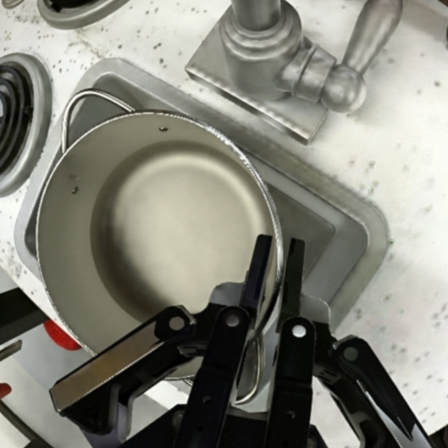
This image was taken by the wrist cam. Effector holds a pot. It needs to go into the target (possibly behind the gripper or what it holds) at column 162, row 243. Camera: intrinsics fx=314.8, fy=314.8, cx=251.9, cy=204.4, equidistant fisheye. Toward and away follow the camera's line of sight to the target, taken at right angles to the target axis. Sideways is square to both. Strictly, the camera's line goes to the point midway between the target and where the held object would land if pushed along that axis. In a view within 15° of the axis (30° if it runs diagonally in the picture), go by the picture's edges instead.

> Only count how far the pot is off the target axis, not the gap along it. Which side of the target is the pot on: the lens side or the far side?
the lens side
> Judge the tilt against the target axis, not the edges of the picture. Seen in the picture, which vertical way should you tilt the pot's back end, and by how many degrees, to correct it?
Down, 2°
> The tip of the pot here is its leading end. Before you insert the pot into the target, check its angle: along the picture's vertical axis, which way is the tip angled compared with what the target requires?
Down
